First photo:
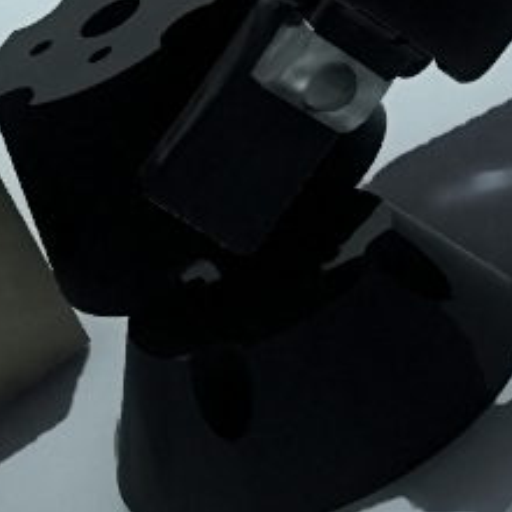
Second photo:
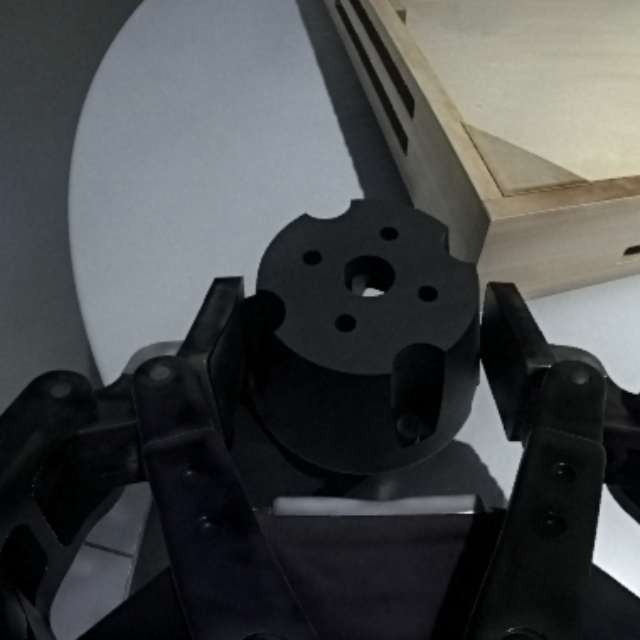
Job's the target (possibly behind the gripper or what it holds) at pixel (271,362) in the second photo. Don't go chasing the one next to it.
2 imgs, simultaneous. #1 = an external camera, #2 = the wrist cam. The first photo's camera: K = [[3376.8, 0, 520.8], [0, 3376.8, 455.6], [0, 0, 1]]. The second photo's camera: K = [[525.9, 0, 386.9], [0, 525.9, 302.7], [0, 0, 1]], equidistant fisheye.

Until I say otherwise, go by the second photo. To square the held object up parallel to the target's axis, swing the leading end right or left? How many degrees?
right, 1.3°

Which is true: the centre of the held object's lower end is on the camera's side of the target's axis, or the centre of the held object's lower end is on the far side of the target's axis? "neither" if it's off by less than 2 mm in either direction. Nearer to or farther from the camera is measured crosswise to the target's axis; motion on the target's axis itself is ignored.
camera's side

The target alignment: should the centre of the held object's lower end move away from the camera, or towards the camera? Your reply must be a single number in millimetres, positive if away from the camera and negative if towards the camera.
5.8

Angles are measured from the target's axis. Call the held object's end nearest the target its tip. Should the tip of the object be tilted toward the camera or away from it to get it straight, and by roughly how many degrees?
Away from the camera, 3.9°

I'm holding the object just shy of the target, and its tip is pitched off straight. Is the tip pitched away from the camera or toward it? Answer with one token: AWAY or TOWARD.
TOWARD

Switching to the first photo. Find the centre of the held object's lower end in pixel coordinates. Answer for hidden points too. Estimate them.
(221, 197)

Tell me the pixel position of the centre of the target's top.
(259, 271)

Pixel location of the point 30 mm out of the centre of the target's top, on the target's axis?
(180, 117)

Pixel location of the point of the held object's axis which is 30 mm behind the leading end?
(132, 53)

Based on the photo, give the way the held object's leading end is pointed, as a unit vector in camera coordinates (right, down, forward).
[0.44, 0.75, 0.50]

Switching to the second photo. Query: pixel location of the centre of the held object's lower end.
(364, 363)

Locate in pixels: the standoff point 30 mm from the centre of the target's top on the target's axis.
(253, 305)

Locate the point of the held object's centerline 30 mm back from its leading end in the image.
(367, 296)

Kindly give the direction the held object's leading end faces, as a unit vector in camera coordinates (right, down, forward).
[-0.06, 0.59, 0.81]

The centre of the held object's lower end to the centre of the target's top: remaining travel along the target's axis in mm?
3.0 mm

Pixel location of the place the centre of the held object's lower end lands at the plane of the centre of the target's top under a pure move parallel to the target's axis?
(364, 367)

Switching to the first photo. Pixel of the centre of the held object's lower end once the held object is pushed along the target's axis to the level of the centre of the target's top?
(229, 212)
